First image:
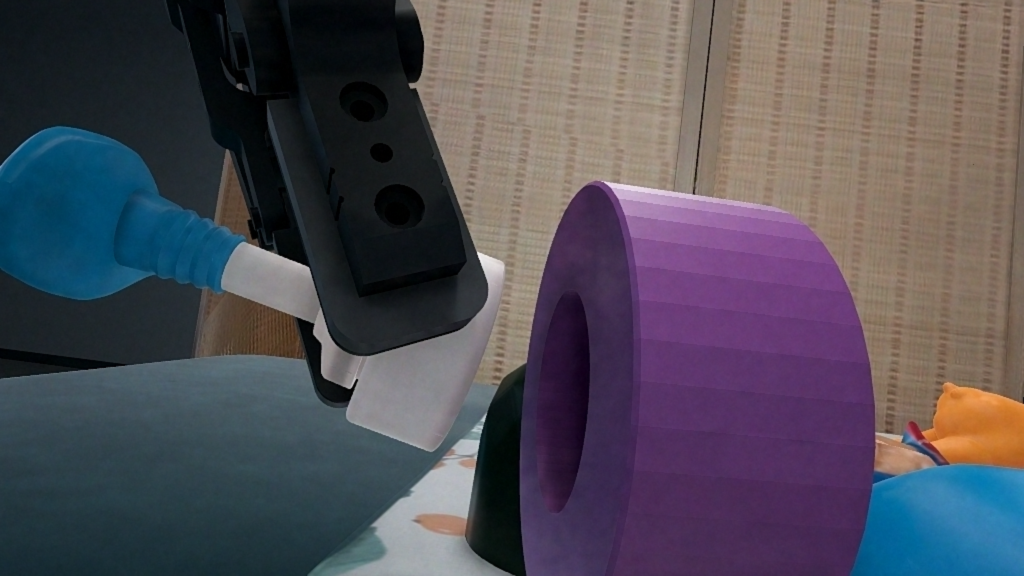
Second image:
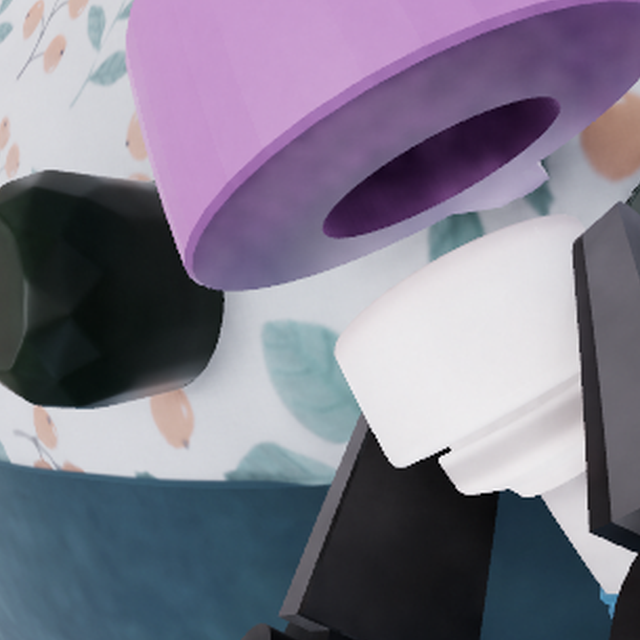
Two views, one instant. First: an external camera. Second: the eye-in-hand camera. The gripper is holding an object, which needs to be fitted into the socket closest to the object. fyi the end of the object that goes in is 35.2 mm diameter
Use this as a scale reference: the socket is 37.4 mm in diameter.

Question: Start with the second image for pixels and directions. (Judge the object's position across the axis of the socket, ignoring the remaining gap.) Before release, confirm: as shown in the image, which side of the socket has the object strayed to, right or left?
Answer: Left
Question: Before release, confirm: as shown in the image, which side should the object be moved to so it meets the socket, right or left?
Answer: Right
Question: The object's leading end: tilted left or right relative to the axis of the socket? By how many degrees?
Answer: 1 degree left
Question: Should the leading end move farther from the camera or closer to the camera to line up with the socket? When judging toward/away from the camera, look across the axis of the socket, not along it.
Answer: Farther
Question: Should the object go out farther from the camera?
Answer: Yes
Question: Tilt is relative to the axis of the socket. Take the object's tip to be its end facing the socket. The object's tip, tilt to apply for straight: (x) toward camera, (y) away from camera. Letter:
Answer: x
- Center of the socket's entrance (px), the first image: (558, 396)
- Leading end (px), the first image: (467, 354)
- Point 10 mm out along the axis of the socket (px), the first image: (501, 391)
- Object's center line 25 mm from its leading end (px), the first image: (330, 302)
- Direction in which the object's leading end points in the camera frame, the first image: [0.91, 0.37, 0.17]
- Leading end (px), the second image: (462, 296)
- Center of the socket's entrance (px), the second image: (445, 174)
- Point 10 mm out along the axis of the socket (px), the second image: (479, 236)
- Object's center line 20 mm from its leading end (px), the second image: (544, 433)
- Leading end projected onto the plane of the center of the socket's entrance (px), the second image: (403, 188)
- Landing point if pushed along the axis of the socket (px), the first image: (555, 363)
